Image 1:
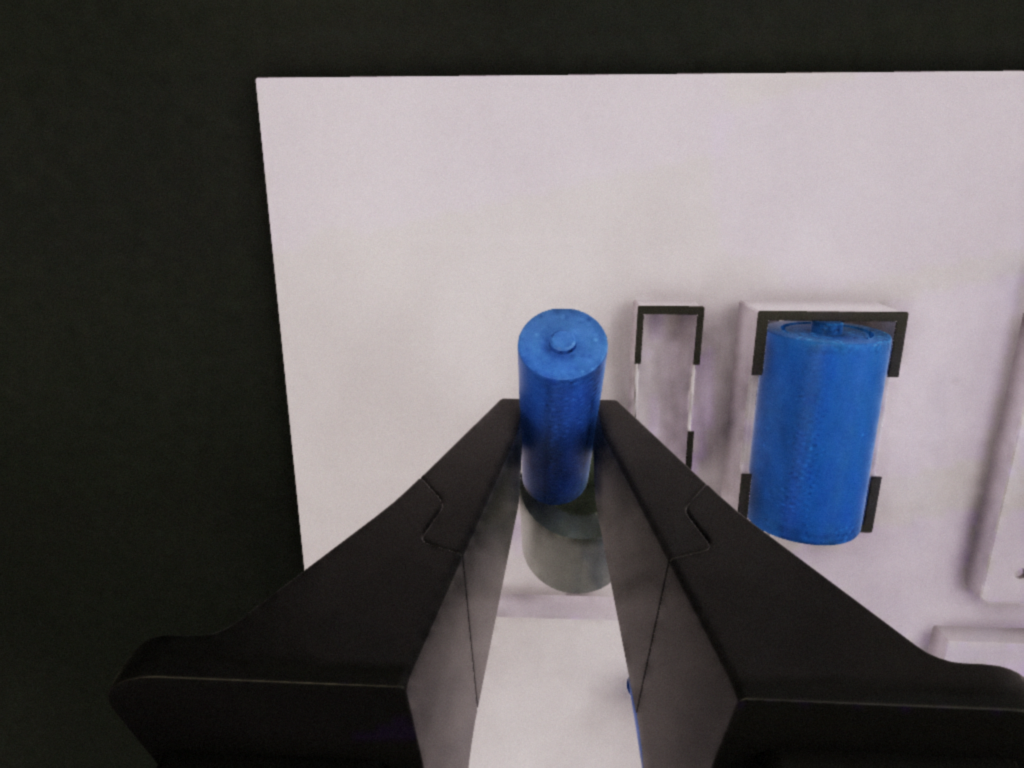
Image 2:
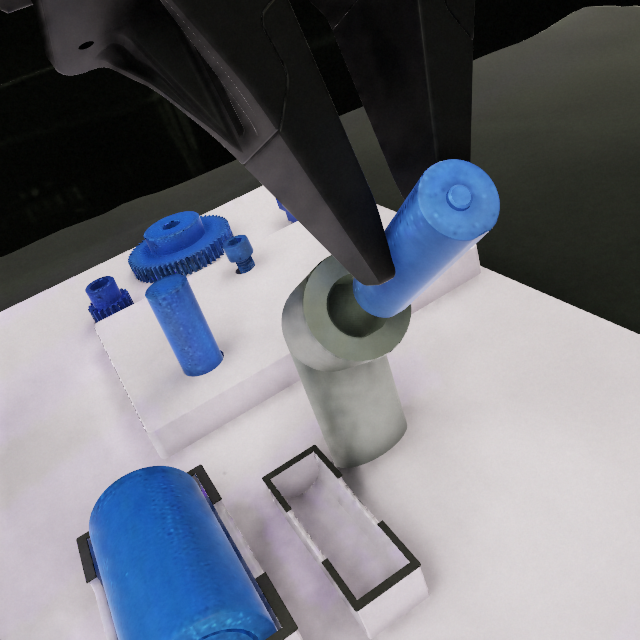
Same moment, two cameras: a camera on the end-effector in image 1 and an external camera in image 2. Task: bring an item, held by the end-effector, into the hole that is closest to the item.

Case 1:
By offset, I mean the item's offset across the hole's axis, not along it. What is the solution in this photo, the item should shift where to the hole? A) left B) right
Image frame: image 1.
B
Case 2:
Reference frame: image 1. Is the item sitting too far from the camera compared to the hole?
No
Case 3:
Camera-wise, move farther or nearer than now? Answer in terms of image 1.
Farther
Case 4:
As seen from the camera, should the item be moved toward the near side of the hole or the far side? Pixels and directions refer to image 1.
far
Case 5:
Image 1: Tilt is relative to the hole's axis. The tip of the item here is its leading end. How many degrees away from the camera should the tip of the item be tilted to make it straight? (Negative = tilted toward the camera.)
-6°
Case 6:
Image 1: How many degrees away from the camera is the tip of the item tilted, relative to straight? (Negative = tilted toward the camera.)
6°
